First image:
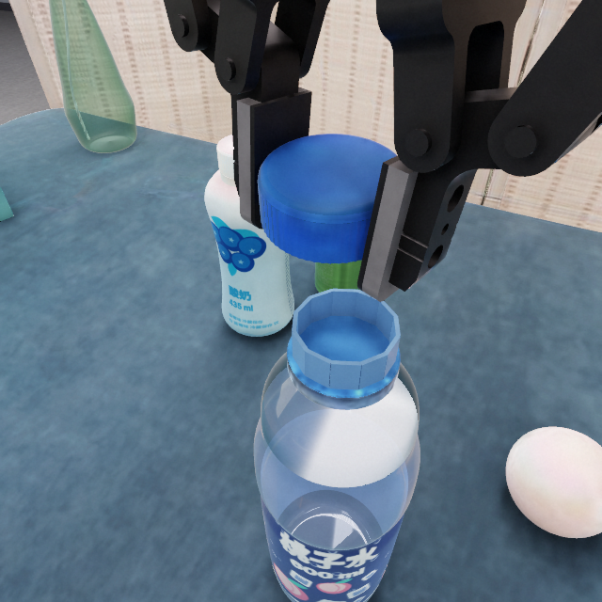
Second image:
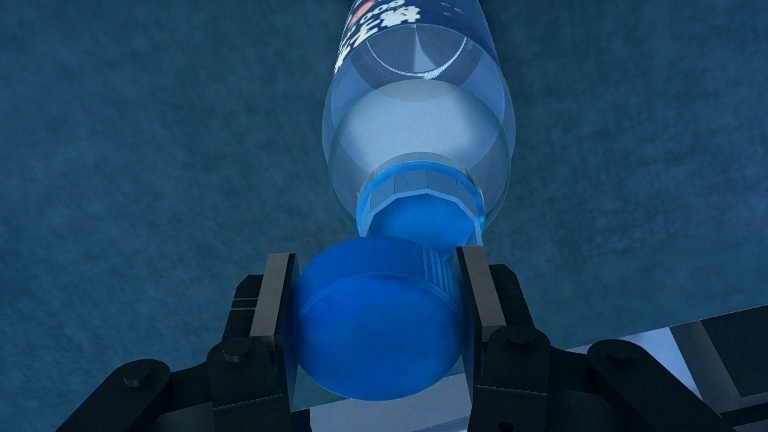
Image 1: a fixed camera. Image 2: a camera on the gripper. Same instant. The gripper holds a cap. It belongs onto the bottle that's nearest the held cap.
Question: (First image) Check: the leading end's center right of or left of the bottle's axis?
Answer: left
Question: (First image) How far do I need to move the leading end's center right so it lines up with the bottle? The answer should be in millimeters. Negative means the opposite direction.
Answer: +6.5
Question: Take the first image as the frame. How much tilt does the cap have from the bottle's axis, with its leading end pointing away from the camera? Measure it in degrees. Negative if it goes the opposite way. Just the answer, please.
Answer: +6
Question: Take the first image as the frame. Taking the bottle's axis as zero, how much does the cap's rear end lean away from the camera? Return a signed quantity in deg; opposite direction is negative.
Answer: -6
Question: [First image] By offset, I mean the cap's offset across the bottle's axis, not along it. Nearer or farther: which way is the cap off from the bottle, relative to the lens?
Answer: Farther
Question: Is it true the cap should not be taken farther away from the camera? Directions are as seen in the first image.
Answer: Yes
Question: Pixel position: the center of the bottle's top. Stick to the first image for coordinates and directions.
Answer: [345, 323]
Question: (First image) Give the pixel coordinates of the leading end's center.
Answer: [331, 215]
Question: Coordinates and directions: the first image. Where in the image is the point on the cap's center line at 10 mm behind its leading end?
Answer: [332, 186]
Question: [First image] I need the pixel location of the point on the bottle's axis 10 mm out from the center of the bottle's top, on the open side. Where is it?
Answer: [347, 300]
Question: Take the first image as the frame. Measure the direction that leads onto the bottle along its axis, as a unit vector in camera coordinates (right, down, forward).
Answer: [0.00, 0.74, 0.67]
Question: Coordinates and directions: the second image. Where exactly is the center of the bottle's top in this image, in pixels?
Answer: [421, 242]
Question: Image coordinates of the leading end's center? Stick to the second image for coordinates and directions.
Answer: [377, 300]
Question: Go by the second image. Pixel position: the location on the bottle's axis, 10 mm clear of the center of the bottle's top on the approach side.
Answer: [422, 262]
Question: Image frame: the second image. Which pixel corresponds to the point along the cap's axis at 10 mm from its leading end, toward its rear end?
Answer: [378, 329]
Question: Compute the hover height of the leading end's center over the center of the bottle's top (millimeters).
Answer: 32.5
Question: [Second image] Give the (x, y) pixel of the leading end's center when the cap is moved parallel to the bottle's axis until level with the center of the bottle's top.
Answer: [380, 230]
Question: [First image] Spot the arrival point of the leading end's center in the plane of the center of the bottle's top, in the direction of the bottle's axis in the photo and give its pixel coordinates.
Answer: [327, 300]
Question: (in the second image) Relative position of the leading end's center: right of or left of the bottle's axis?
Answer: left
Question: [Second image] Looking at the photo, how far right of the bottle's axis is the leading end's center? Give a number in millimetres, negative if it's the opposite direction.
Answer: -11.4
